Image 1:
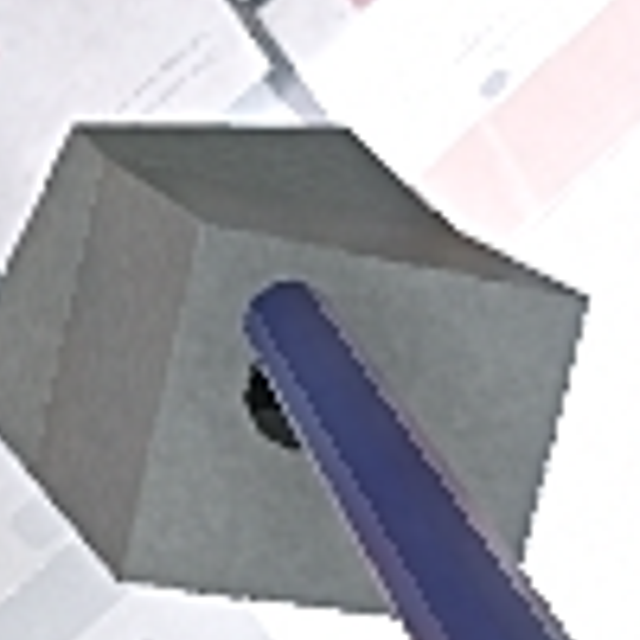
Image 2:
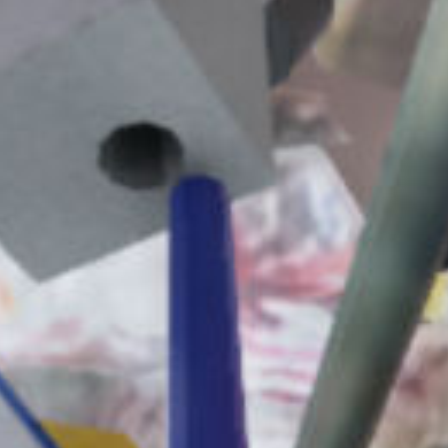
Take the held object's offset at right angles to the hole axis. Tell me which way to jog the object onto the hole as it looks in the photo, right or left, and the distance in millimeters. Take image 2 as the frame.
Left, 7 millimeters
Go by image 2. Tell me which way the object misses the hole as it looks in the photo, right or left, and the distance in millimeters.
Right, 7 millimeters
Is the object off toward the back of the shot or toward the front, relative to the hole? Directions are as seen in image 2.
Toward the back
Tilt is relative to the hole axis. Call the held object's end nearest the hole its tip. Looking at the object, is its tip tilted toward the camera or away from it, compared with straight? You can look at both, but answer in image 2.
away
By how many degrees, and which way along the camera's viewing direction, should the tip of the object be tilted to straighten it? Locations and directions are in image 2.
9° toward the camera
